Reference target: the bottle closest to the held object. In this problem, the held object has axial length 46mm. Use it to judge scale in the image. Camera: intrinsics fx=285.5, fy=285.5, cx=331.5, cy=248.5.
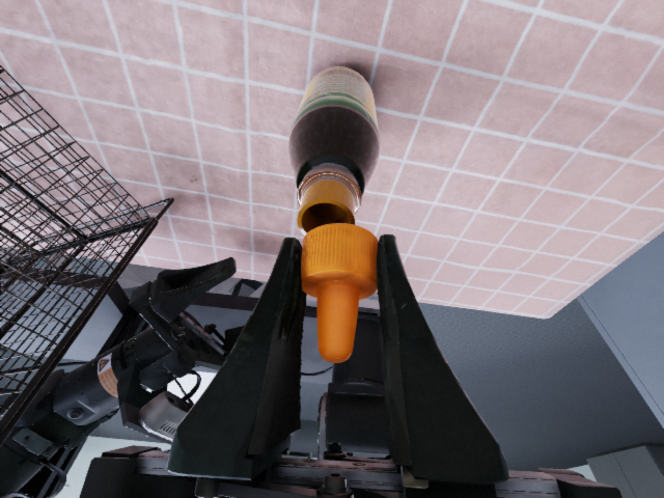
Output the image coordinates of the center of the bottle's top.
(325, 223)
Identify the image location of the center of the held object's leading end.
(340, 244)
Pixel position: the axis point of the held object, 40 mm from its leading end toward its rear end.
(337, 344)
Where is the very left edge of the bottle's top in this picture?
(296, 221)
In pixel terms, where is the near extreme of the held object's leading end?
(343, 222)
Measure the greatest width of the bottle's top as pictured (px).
58 px
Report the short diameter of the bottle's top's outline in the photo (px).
45 px
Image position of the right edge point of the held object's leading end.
(378, 246)
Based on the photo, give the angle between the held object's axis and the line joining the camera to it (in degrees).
58°
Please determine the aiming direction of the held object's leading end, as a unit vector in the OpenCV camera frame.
[0.04, -0.86, 0.51]
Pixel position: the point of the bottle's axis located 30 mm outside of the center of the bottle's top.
(320, 276)
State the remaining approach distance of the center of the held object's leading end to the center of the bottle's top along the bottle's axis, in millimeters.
10.9 mm
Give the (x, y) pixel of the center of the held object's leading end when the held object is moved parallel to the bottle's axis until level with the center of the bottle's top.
(341, 227)
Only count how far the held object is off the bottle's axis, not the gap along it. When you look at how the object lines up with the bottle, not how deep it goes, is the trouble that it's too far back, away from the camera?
Yes
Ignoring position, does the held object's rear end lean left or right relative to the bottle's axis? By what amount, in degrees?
Right, 1°
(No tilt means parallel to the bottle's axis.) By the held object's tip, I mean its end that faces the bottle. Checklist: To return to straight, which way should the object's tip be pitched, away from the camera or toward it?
The tip should be pitched 14° away from the camera.
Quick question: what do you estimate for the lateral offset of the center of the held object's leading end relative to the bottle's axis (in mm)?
7.0 mm
